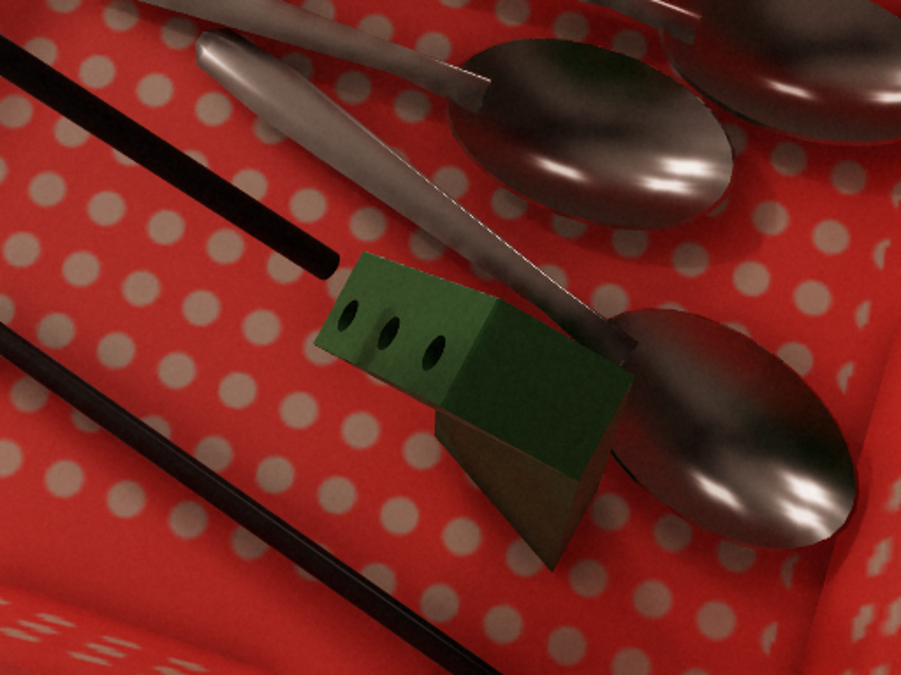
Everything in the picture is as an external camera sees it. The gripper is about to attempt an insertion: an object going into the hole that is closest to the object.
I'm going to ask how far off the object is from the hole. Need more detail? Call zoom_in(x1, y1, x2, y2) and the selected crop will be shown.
zoom_in(170, 110, 440, 380)
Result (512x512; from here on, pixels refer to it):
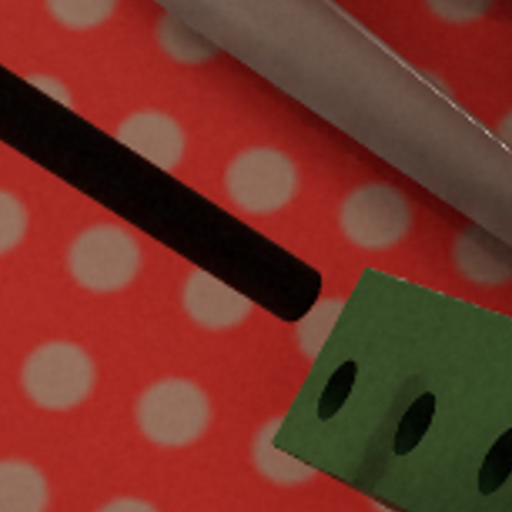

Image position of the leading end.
[302, 297]

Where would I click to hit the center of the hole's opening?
[414, 424]

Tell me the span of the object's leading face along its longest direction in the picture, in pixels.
61 px

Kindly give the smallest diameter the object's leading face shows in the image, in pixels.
29 px

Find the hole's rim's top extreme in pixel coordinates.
[431, 392]

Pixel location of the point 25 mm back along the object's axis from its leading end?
[82, 155]

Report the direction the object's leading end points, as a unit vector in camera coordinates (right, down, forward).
[0.72, 0.46, 0.52]

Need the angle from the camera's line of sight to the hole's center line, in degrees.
67 degrees

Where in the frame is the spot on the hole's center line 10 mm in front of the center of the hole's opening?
[321, 372]

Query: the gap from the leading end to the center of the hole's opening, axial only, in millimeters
13.7 mm

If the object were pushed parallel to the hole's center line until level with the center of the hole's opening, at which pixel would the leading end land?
[429, 368]

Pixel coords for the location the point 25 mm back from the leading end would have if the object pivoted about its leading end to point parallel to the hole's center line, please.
[61, 162]

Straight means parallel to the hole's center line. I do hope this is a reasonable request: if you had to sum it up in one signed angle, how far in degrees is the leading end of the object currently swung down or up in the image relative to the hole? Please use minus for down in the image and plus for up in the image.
-3°

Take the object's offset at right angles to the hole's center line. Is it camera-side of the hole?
No.

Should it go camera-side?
Yes.

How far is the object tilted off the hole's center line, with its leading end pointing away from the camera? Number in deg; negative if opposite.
8

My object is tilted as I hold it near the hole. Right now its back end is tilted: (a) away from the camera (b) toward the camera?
b

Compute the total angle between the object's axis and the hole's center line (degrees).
8 degrees

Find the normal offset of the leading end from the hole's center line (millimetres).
5.9 mm
